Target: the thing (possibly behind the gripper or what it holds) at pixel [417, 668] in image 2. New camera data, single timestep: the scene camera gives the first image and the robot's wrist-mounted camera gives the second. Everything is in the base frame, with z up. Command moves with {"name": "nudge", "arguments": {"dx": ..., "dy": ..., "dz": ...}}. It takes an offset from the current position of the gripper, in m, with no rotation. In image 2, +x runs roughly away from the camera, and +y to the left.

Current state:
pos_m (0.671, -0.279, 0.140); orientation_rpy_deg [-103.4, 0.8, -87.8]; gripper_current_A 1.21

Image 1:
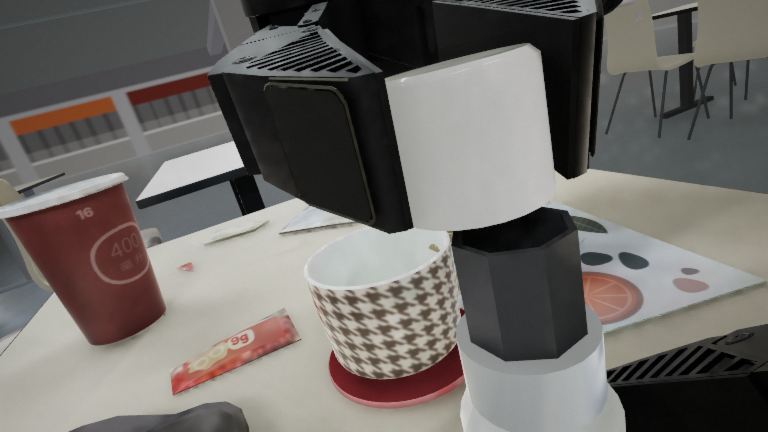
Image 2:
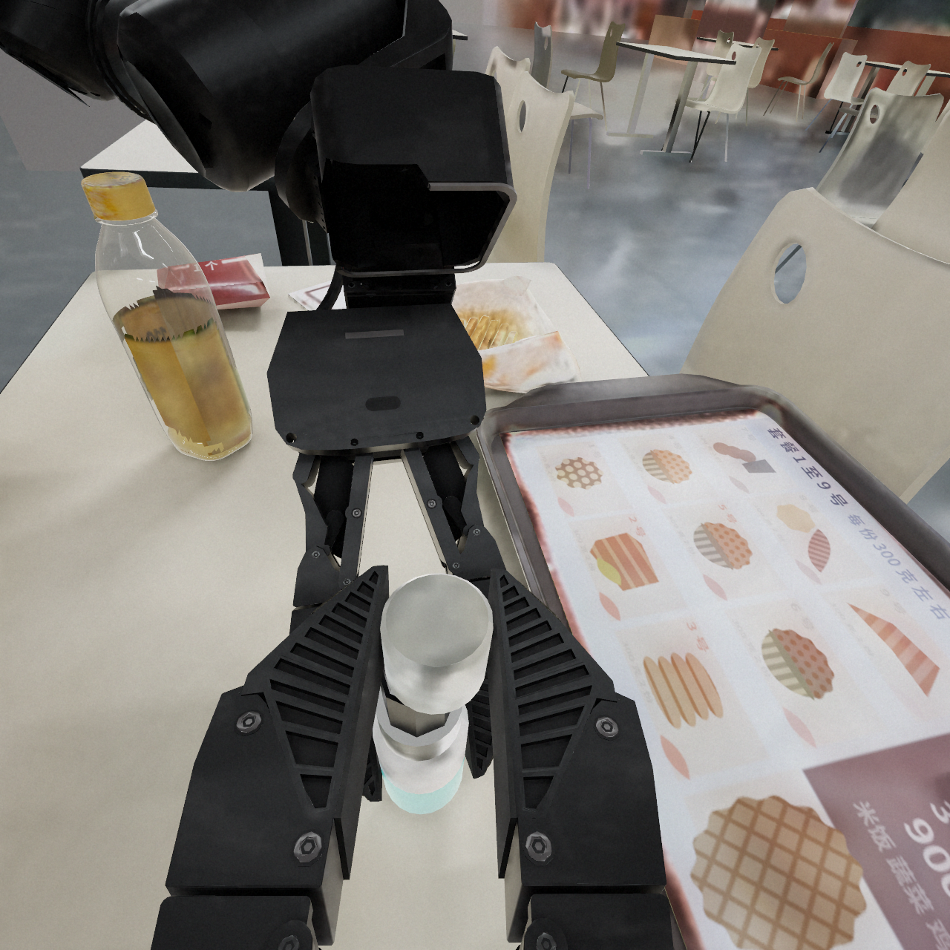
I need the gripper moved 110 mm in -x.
{"name": "nudge", "arguments": {"dx": -0.110, "dy": 0.000, "dz": 0.000}}

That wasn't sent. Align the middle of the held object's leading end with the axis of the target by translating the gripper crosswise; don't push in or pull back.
{"name": "nudge", "arguments": {"dx": 0.001, "dy": 0.006, "dz": 0.000}}
